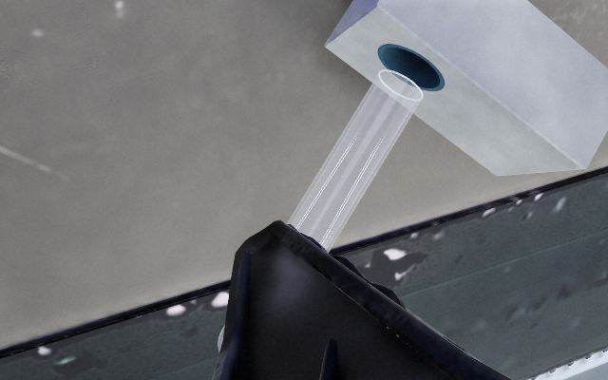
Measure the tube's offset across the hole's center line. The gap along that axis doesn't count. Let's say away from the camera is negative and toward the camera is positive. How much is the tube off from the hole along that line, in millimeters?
-4.7 mm
